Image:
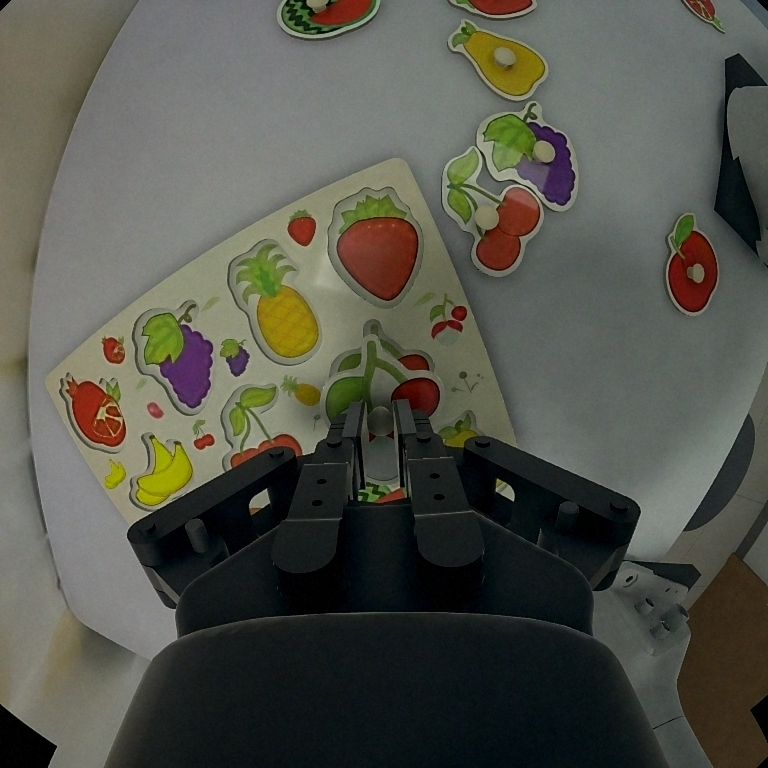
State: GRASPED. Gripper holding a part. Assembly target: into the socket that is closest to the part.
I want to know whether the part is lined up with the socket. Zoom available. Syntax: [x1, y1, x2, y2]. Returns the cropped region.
[190, 200, 510, 520]
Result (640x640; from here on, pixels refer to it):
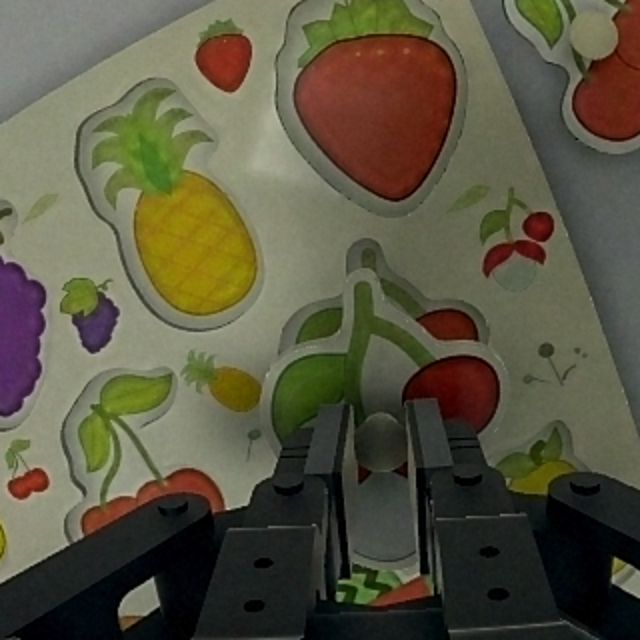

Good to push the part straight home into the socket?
No. Swing the part's back end 7° toward the viewer, pivoting on its leading end. Shift the part 0.7 mm toward the viewer. Then guide it straight in.
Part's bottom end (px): (374, 432)
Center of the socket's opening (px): (376, 385)
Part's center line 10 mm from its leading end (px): (374, 454)
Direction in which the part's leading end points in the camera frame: [-0.02, -0.40, 0.92]
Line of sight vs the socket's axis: 18°
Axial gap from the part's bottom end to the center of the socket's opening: 33.3 mm
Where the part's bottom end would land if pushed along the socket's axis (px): (375, 387)
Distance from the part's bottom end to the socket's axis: 0.8 mm
